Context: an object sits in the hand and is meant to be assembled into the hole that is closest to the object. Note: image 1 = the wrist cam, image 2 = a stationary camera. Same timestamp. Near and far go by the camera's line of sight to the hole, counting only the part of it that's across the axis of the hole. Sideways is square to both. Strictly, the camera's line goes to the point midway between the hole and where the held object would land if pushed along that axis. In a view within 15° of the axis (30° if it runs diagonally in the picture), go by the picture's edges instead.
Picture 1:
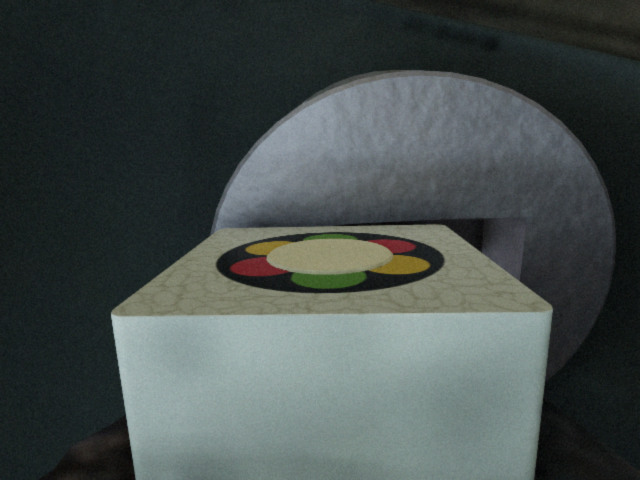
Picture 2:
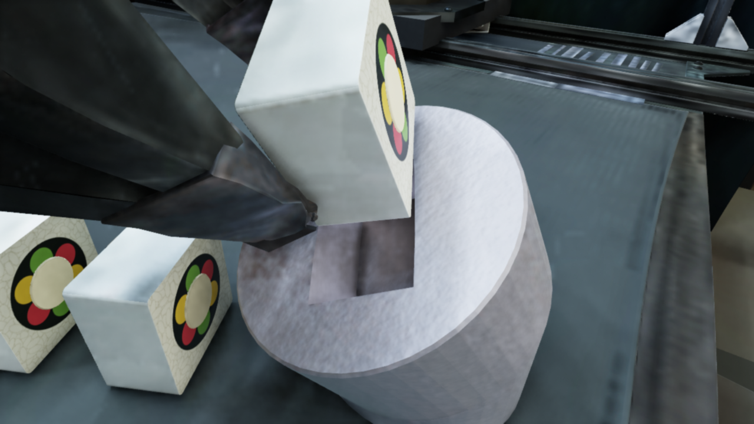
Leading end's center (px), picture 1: [332, 285]
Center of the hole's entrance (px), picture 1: [404, 285]
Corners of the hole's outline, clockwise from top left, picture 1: [287, 227], [527, 215], [512, 339], [300, 345]
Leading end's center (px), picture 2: [370, 159]
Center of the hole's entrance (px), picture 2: [364, 216]
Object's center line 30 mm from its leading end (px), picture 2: [326, 58]
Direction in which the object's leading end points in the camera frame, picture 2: [0.27, 0.56, 0.78]
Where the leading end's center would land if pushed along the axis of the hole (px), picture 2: [378, 171]
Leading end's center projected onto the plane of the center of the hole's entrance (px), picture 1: [332, 273]
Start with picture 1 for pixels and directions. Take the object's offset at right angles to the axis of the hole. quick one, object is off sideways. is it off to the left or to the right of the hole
to the left
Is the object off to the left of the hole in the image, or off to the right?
It's off to the left.
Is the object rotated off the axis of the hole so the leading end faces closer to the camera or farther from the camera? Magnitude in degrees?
Farther, 9°
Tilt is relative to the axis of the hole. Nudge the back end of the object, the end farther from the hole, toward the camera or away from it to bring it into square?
Away from it
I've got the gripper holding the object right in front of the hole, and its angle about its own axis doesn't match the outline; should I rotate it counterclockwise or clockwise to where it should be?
Rotate it 2° counterclockwise.
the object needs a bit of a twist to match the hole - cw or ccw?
ccw
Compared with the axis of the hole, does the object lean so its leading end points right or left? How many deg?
Left, 3°
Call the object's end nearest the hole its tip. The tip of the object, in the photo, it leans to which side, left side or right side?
left
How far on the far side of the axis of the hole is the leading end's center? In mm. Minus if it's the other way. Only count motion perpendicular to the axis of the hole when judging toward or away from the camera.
-4
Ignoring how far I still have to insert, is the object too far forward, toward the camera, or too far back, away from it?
It's too far forward.
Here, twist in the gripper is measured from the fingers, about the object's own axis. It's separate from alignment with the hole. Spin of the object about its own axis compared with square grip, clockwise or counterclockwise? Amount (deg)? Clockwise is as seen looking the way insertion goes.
Clockwise, 1°
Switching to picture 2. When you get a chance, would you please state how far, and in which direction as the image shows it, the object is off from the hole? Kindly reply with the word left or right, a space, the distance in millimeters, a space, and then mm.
right 9 mm
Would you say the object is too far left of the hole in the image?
No
